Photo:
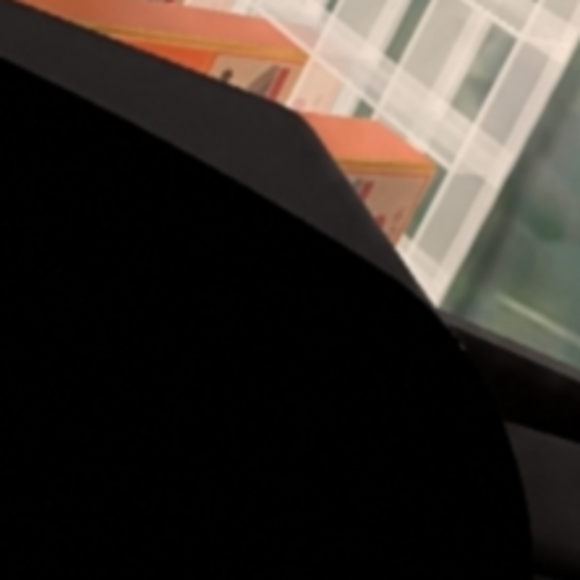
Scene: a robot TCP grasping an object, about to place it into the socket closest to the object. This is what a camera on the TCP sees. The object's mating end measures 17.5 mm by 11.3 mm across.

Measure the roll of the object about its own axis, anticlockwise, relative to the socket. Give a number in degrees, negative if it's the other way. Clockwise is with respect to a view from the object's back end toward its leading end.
2
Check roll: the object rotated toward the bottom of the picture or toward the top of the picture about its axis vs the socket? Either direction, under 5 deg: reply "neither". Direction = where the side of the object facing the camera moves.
neither
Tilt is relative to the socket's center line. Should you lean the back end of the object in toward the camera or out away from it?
away
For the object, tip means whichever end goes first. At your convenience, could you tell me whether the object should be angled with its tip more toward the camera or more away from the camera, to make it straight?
Toward
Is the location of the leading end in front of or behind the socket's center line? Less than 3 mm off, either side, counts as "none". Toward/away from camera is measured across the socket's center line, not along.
none
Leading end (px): (378, 199)
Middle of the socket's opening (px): (380, 201)
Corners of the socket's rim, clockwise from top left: (378, 113), (447, 171), (383, 294), (318, 229)
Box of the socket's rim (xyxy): [318, 113, 447, 294]
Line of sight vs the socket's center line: 36 deg
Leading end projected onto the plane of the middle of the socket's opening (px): (382, 199)
